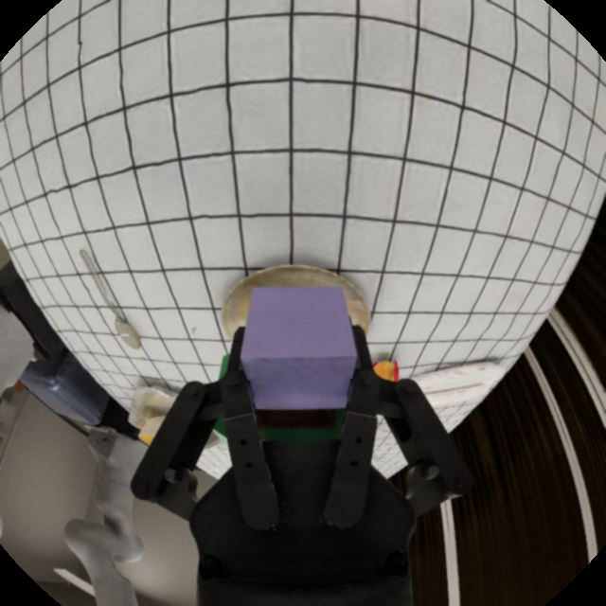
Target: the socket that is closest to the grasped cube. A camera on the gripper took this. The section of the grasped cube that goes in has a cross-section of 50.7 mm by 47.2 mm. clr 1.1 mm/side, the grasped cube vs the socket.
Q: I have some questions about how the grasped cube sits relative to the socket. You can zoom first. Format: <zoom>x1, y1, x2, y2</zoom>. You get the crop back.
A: <zoom>220, 250, 440, 470</zoom>
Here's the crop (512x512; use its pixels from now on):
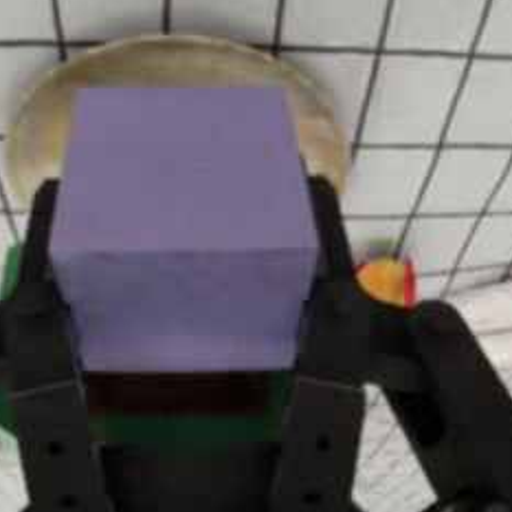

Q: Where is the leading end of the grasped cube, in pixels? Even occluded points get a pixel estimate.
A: [187, 293]

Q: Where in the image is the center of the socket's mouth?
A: [158, 327]

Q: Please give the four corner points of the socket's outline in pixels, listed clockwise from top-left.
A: [73, 255], [247, 254], [261, 407], [55, 407]

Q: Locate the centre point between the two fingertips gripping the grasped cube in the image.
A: [185, 194]

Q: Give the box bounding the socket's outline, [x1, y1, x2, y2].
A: [55, 254, 261, 407]

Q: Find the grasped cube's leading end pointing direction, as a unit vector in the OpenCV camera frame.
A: [-0.01, 0.76, 0.65]

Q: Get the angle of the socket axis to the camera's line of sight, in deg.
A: 29°

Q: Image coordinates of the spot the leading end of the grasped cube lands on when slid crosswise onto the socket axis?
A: [156, 300]

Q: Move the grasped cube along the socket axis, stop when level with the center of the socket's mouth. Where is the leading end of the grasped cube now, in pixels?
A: [187, 320]

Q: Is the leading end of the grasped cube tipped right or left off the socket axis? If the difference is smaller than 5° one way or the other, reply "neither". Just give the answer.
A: neither

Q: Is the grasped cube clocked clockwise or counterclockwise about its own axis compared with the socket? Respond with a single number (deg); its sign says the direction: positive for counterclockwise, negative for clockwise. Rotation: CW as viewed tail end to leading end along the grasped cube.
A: 0

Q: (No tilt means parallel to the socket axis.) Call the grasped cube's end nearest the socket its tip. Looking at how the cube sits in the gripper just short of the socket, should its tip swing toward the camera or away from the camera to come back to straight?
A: Its tip should swing 2° away from the camera.

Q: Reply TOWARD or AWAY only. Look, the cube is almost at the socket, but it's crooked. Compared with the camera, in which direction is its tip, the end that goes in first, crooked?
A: TOWARD

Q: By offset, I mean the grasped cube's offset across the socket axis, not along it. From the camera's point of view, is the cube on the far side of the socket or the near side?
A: The far side

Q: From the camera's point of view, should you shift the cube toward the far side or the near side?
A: The near side
